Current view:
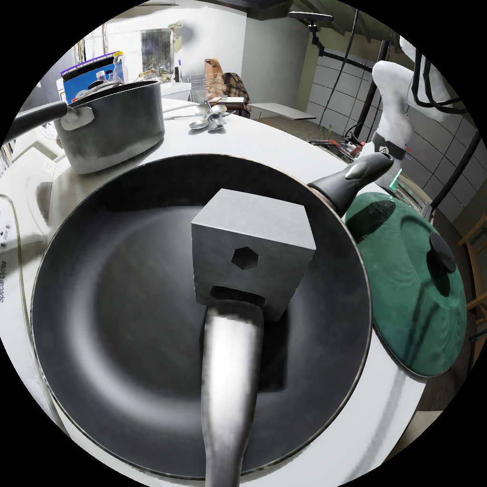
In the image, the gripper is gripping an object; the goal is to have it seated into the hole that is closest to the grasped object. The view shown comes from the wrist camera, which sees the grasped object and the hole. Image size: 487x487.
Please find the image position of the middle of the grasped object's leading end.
(236, 302)
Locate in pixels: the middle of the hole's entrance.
(237, 297)
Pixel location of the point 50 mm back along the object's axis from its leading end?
(226, 424)
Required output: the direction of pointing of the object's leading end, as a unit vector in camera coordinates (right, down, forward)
[0.03, -0.50, 0.87]
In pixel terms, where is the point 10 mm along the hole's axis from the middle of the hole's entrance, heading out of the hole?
(232, 317)
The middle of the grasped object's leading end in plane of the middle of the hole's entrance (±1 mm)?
yes
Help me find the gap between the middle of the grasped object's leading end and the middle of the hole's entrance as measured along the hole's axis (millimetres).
0.8 mm
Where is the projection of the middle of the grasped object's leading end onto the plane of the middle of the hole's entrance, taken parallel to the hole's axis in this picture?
(236, 301)
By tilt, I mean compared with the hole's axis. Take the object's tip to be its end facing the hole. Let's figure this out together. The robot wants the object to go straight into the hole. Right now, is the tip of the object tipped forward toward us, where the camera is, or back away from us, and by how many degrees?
Back away from us, 6 degrees.
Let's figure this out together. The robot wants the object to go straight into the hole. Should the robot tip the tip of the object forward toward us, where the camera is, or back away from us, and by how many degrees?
Forward toward us, 6 degrees.
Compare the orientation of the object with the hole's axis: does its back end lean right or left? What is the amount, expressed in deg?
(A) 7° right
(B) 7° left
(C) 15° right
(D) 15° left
A
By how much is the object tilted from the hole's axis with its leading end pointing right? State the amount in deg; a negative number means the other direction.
-7
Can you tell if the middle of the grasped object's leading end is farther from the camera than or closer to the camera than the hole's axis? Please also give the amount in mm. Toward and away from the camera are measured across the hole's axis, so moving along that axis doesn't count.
farther, 2.3 mm
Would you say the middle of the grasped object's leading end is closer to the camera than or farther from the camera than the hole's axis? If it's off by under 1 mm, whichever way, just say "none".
farther
